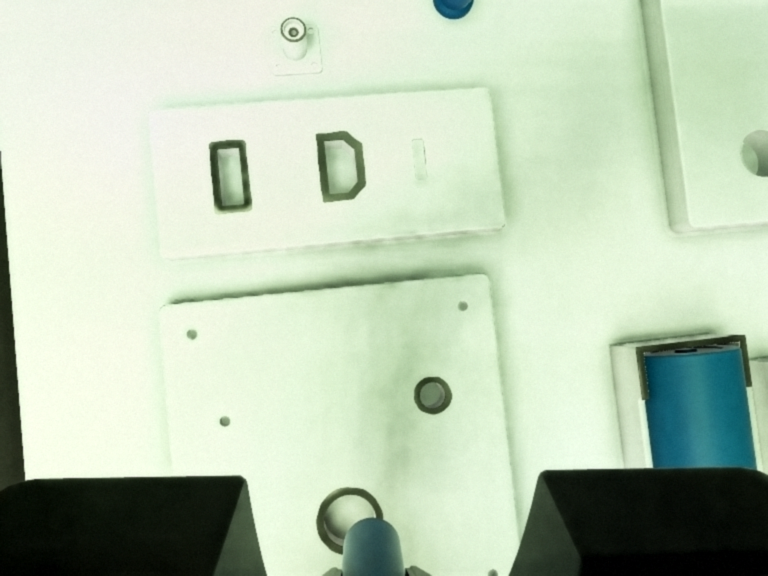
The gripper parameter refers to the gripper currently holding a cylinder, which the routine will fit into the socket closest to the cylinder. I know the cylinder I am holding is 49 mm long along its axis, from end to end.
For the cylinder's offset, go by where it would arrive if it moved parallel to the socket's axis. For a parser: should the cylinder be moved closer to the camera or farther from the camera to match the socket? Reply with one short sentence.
It should be moved farther from the camera.

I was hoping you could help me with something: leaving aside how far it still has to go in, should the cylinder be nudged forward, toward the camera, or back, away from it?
back

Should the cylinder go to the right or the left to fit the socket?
It should go to the left.

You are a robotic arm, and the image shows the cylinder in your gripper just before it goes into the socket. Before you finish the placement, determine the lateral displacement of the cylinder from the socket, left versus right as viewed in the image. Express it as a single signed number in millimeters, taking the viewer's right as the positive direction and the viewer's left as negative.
+5.0 mm

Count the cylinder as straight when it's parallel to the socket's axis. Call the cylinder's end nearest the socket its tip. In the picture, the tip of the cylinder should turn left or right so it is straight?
left

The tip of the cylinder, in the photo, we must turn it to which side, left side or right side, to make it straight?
left

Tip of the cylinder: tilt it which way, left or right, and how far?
4.1° to the left
